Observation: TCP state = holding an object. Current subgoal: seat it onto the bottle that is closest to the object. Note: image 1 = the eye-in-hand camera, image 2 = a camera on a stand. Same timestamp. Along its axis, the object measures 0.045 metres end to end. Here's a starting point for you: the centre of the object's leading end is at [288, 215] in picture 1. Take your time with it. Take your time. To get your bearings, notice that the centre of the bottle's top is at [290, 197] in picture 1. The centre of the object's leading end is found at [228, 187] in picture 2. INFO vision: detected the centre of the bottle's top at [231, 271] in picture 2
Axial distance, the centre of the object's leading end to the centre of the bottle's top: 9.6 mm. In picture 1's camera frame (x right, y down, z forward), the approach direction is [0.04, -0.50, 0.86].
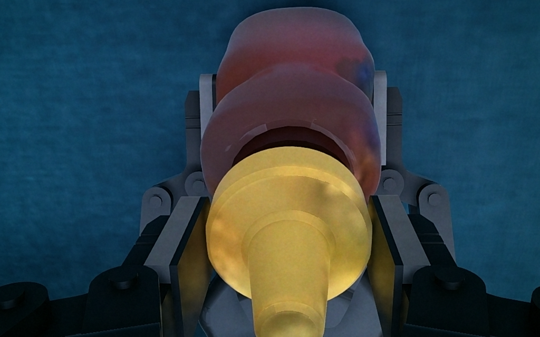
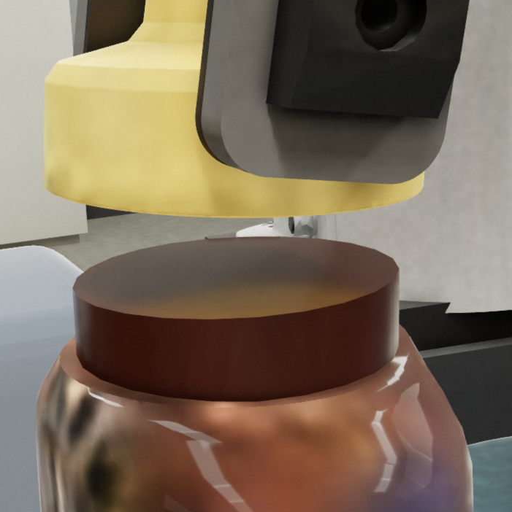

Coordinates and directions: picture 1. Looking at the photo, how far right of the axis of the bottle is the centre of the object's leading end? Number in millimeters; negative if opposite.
-0.3
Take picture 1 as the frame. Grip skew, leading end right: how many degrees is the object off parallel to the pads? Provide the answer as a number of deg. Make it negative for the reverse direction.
-0.6
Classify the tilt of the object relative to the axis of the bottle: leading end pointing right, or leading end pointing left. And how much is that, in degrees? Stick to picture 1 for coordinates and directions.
0.5° left
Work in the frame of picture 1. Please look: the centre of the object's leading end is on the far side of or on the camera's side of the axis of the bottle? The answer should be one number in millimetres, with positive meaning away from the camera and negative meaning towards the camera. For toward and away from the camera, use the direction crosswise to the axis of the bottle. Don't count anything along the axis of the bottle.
-0.3
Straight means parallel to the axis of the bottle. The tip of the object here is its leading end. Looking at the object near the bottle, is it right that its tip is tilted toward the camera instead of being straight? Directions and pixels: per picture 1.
No
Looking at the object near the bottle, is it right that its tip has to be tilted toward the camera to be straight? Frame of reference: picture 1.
Yes
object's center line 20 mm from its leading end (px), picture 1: [288, 261]
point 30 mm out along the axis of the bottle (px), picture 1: [289, 267]
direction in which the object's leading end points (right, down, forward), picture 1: [0.03, -0.46, 0.89]
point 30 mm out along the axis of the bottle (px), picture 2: [217, 2]
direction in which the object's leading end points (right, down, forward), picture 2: [0.04, 0.96, 0.27]
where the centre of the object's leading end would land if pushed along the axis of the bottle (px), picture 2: [232, 270]
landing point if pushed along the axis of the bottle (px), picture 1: [289, 196]
